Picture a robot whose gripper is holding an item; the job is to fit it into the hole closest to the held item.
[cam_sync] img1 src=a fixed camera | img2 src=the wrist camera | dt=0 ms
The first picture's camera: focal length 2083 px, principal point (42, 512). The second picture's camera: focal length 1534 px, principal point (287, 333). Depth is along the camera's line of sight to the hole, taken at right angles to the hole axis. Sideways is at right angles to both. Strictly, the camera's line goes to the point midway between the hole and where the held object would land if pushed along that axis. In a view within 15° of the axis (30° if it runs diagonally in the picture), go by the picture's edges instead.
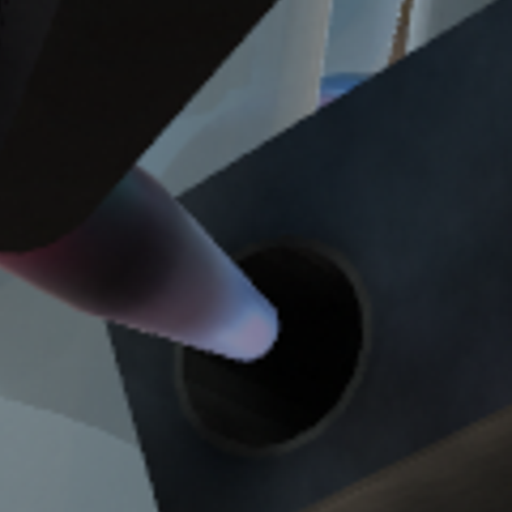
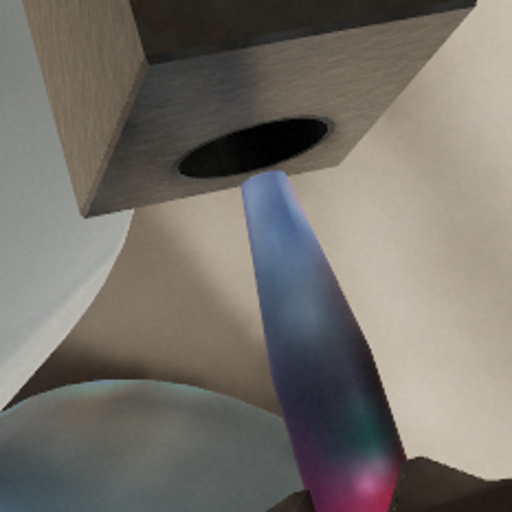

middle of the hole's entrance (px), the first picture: (269, 345)
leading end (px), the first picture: (250, 330)
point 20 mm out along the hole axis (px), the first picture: (103, 258)
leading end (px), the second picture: (262, 180)
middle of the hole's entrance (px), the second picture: (253, 149)
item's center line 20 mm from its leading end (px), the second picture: (327, 384)
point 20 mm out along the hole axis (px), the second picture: (313, 354)
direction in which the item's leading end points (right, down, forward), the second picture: [-0.29, -0.93, 0.20]
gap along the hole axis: 3.2 mm
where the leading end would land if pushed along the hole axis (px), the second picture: (253, 148)
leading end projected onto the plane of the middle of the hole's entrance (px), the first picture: (273, 342)
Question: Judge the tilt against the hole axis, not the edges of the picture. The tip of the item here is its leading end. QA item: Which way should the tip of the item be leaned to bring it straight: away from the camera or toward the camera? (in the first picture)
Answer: The tip should be leaned 2° toward the camera.
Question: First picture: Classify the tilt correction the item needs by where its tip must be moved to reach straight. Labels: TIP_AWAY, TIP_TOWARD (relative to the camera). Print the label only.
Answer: TIP_TOWARD
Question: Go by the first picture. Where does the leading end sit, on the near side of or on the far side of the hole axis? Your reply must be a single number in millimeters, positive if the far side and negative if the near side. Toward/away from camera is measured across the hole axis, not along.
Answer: -0.2
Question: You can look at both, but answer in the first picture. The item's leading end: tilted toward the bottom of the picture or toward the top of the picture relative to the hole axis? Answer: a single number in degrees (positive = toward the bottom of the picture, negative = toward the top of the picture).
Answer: +2
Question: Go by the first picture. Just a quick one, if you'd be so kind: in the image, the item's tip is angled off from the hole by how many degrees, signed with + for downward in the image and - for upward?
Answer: +2°
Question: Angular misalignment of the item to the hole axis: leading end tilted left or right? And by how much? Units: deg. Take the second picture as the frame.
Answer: 1 deg left
